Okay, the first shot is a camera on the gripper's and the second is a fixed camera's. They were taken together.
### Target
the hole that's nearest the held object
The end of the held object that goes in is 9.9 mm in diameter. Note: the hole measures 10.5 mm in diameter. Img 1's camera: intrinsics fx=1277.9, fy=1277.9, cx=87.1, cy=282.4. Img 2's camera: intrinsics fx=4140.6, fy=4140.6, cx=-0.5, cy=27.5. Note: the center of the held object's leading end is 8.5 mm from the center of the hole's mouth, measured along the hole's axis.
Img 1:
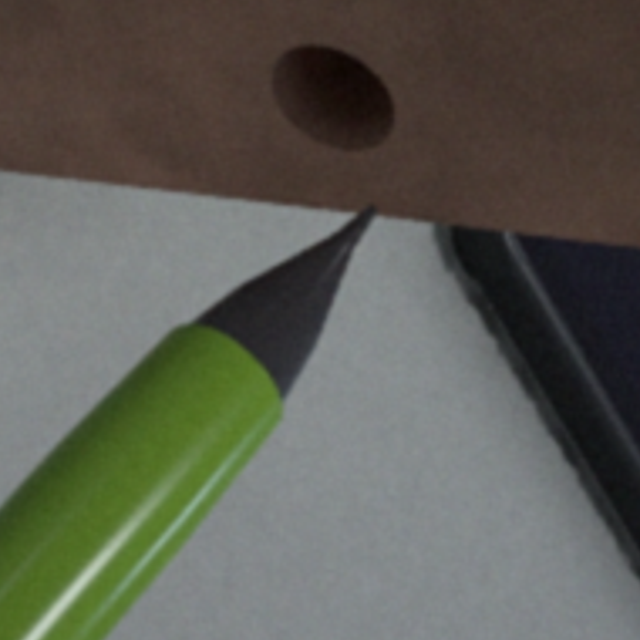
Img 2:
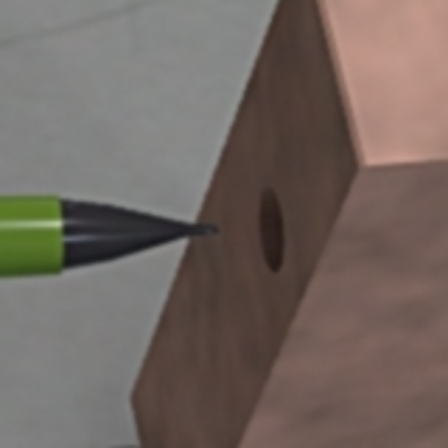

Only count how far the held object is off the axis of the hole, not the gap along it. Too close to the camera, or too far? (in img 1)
Too close.
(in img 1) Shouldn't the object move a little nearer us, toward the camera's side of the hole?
No
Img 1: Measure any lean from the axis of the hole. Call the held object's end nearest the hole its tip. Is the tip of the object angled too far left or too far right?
Too far right
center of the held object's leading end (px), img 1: (372, 209)
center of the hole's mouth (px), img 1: (331, 99)
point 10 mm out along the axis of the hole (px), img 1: (273, 184)
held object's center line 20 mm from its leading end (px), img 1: (214, 388)
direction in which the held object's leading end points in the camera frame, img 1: [0.63, -0.62, 0.48]
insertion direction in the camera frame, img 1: [0.52, -0.70, 0.48]
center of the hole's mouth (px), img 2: (271, 229)
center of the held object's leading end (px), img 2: (218, 228)
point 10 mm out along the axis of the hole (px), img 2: (191, 236)
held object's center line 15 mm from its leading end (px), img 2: (92, 233)
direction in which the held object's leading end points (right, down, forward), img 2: [1.00, -0.04, 0.09]
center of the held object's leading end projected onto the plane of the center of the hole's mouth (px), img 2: (287, 222)
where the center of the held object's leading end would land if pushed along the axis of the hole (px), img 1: (419, 133)
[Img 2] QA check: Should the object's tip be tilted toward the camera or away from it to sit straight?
The tip should be tilted 7° away from the camera.
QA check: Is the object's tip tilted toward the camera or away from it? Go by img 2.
The tip is tilted 7° toward the camera.
